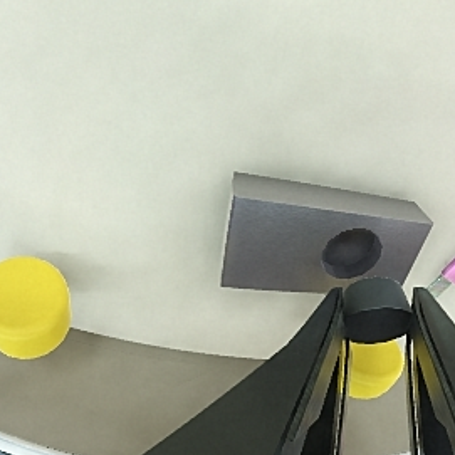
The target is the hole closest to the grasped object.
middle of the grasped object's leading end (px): (372, 292)
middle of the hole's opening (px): (352, 254)
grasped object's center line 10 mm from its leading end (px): (375, 322)
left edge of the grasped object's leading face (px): (341, 299)
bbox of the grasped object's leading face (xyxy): [341, 274, 402, 308]
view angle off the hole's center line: 42.7°
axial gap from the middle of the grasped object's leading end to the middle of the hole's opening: 19.2 mm
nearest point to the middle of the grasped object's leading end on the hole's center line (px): (371, 293)
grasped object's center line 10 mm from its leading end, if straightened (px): (384, 316)
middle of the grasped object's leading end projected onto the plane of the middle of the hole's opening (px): (352, 254)

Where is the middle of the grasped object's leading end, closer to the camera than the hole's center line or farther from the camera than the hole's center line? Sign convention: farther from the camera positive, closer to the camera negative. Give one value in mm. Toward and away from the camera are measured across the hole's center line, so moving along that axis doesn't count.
-0.3

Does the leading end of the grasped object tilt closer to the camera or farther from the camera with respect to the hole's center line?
closer

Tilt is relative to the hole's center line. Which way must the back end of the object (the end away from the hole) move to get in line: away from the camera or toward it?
Toward it

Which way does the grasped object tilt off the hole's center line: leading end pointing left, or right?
right

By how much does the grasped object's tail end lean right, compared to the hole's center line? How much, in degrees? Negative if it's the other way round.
-16.1

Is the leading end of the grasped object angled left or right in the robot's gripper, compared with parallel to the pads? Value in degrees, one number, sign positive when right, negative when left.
-6.4
